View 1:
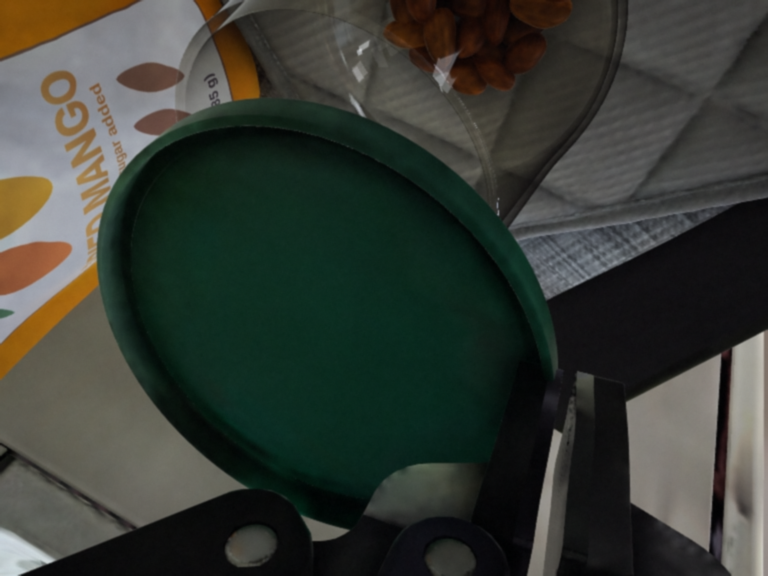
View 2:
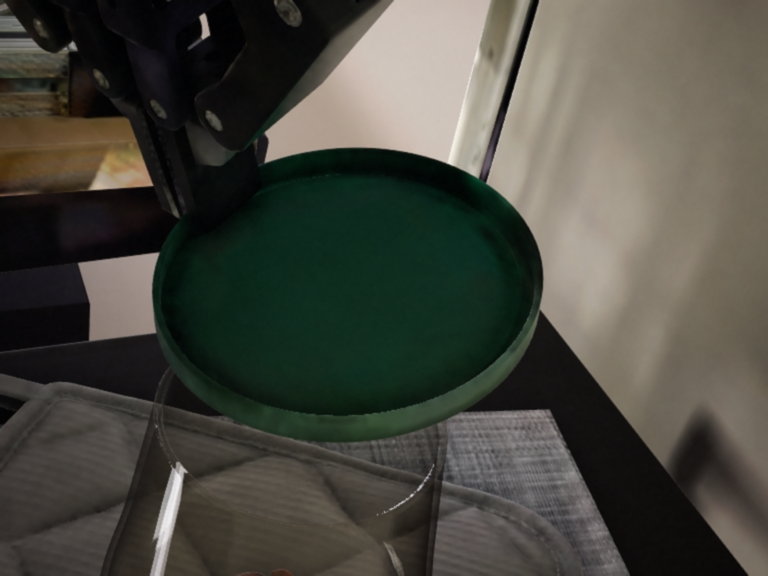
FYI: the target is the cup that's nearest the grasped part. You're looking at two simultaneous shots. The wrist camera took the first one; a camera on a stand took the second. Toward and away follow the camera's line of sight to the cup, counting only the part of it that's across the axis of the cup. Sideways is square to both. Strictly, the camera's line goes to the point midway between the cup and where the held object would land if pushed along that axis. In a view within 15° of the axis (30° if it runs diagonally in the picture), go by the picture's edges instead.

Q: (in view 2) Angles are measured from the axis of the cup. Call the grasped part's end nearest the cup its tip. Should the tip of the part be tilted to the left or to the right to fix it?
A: The tip should be tilted to the left.
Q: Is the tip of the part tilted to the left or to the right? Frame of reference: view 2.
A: The tip is tilted to the right.
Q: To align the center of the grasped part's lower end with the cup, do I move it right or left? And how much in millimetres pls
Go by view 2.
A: Left, 4.4 mm
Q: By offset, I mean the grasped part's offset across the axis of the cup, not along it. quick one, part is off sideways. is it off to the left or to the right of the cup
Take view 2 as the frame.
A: to the right
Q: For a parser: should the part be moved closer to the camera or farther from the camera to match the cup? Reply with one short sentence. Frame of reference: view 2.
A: It should be moved closer to the camera.
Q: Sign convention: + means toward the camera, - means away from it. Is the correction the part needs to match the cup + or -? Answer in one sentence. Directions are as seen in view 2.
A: The correction is +.
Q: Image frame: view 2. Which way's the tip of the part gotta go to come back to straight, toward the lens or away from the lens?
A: Toward
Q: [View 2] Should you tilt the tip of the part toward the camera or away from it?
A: toward
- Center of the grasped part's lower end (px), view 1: [314, 342]
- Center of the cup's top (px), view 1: [325, 183]
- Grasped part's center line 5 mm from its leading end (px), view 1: [302, 358]
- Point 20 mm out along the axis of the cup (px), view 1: [272, 247]
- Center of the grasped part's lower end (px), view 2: [348, 288]
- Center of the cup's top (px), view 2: [303, 413]
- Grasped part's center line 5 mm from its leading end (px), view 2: [348, 273]
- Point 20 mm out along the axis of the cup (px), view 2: [316, 349]
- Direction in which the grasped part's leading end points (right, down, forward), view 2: [-0.01, 0.71, 0.71]
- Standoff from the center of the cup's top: 23.7 mm
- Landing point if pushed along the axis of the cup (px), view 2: [332, 361]
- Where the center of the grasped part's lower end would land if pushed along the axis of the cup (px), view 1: [366, 262]
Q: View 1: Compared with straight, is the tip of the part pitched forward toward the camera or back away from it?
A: The tip is pitched back away from the camera.
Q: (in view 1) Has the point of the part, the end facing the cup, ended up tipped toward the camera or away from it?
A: Away from it
